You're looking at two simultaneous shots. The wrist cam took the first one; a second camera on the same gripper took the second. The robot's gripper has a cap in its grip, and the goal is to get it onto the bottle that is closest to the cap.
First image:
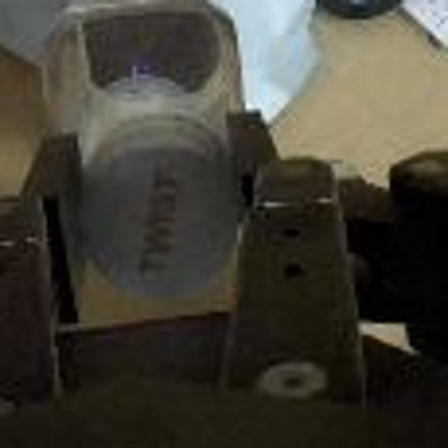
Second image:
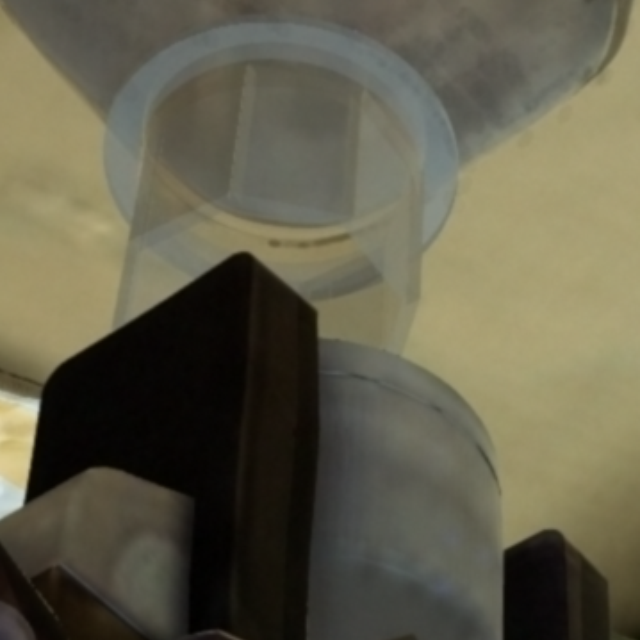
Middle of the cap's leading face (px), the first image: (161, 187)
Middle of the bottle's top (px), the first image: (139, 167)
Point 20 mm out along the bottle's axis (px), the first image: (136, 202)
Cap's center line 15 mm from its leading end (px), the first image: (161, 212)
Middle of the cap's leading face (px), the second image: (302, 487)
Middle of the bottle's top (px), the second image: (263, 314)
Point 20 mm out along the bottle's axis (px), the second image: (244, 483)
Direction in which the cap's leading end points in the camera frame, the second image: [-0.05, -0.67, 0.74]
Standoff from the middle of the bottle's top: 17.3 mm
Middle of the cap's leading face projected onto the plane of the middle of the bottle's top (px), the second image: (315, 343)
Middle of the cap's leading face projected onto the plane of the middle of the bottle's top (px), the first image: (161, 158)
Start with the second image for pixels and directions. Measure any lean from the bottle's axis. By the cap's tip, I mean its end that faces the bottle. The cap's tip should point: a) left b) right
b
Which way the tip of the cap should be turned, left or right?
It should be turned to the right.
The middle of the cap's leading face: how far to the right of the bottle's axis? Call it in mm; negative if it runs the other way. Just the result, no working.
4.7
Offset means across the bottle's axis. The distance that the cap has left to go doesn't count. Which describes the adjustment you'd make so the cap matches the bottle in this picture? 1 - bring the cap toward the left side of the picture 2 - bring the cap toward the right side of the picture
1
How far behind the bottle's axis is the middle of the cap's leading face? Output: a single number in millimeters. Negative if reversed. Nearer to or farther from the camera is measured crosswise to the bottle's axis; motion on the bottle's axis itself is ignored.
2.7
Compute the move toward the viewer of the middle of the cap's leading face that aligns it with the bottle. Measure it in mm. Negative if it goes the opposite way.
2.7
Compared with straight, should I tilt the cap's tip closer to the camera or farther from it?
Closer to the camera.
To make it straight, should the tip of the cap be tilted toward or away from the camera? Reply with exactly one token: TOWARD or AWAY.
TOWARD
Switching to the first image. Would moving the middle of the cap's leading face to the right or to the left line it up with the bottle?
Left
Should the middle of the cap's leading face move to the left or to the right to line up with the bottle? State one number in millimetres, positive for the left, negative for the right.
4.9
